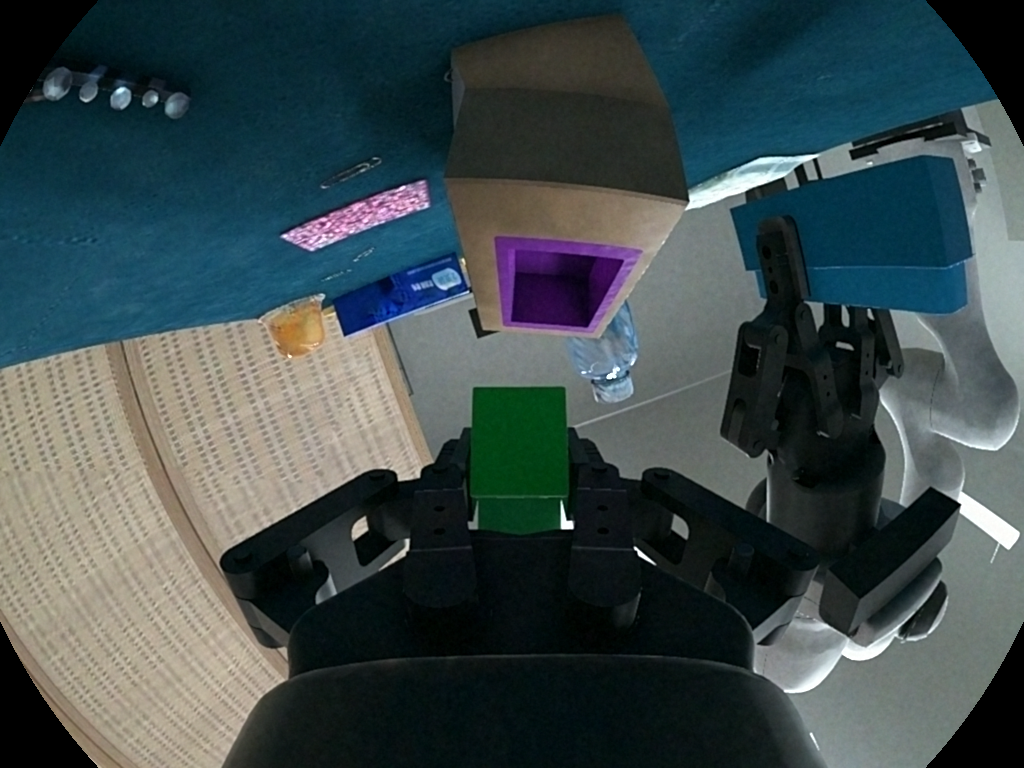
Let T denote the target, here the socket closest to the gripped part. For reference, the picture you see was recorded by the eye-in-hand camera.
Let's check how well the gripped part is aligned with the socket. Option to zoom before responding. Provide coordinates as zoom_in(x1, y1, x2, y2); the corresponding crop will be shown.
zoom_in(340, 180, 790, 630)
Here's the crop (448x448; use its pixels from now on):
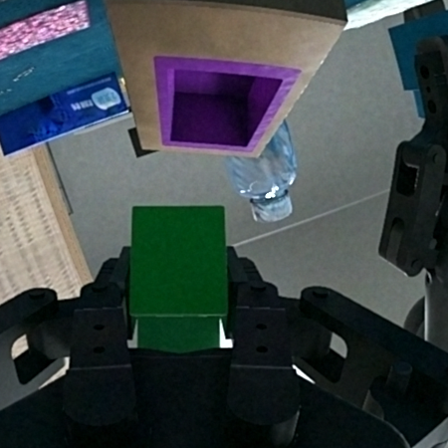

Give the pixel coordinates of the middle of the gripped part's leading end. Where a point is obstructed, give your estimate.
(178, 228)

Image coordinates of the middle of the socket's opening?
(215, 115)

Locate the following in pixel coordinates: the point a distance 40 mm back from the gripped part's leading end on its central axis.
(178, 328)

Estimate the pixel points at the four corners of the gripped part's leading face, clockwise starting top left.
(131, 205), (224, 205), (209, 243), (146, 243)

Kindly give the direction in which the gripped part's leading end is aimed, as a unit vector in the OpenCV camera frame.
[0.00, -0.95, 0.30]

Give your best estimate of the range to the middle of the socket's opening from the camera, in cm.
14.9 cm

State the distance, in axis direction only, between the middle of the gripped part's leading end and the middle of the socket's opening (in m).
0.0415 m

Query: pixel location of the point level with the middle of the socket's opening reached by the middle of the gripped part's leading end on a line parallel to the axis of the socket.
(185, 131)

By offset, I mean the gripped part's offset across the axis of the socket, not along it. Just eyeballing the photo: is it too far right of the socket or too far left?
It's too far left.

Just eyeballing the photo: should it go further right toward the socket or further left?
It should go further right.

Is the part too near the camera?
No

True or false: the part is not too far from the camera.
False

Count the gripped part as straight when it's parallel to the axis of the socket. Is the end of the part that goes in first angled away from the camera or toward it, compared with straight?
away

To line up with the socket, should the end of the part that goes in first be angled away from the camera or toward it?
toward

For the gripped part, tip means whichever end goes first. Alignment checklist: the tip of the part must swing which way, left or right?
right

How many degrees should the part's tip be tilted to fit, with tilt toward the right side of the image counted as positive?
4.6°
